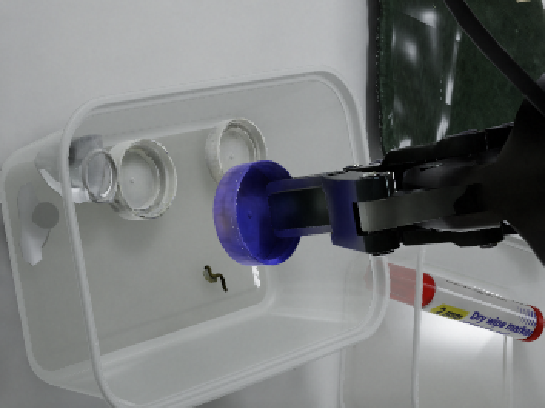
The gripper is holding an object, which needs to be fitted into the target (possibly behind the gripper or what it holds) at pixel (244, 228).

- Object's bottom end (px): (247,214)
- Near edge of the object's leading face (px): (212,218)
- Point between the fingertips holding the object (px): (280,207)
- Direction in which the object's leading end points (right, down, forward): [-0.80, 0.12, 0.59]
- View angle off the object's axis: 48.6°
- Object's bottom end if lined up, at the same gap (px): (251,228)
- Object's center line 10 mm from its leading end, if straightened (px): (267,212)
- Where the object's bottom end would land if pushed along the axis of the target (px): (240,215)

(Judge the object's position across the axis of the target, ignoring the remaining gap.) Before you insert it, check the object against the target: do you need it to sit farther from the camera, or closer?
Farther

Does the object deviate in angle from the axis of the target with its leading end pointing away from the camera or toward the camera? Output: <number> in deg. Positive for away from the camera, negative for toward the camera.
-0.3

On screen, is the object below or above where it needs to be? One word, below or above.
above
